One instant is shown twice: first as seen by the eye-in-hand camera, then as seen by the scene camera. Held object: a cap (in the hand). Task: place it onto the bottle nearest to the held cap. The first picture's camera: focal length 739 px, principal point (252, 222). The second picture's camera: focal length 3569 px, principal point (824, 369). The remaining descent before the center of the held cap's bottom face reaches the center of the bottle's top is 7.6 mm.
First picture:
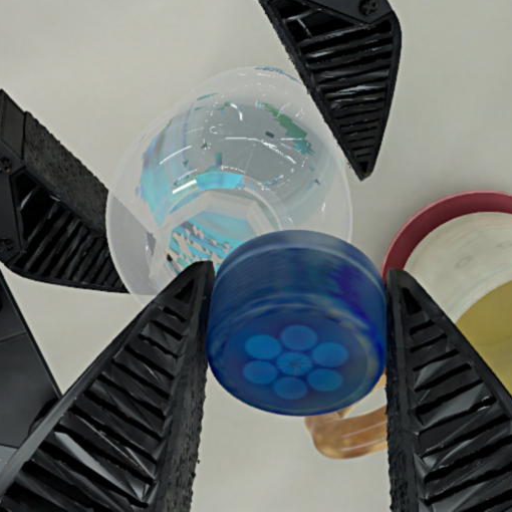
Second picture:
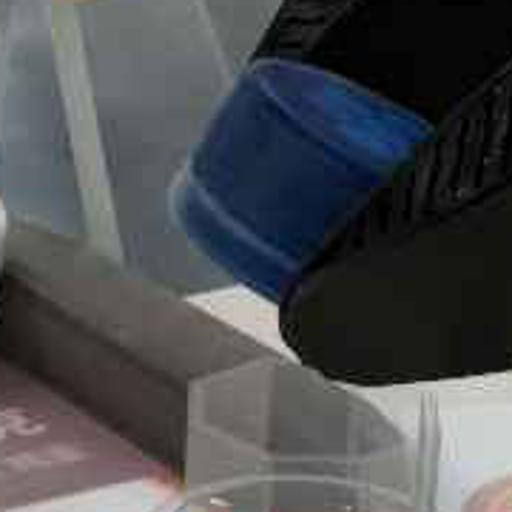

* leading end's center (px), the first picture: (298, 294)
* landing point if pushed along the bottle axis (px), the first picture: (298, 281)
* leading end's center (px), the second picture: (304, 271)
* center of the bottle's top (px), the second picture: (313, 408)
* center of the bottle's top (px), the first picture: (213, 267)
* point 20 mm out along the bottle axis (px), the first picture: (201, 302)
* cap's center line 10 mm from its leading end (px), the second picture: (352, 187)
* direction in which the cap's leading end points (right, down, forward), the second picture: [-0.51, 0.83, 0.23]
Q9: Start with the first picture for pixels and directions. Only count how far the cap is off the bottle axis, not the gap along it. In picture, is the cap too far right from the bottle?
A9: Yes
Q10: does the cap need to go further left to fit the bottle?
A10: yes
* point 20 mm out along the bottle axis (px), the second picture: (325, 216)
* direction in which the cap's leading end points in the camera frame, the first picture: [0.09, -0.62, 0.78]
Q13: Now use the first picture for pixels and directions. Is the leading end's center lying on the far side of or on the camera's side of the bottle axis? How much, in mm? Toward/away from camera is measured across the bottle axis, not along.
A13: 0 mm
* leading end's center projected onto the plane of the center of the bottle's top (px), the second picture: (300, 341)
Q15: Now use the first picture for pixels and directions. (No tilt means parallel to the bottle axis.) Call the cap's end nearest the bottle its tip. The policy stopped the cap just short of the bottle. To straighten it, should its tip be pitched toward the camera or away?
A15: Its tip should be pitched away from the camera.
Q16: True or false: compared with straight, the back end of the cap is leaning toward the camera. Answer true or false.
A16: false
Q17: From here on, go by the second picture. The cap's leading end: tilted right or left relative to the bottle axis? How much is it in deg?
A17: 25 deg left
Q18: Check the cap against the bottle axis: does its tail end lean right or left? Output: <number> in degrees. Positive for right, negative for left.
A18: 25
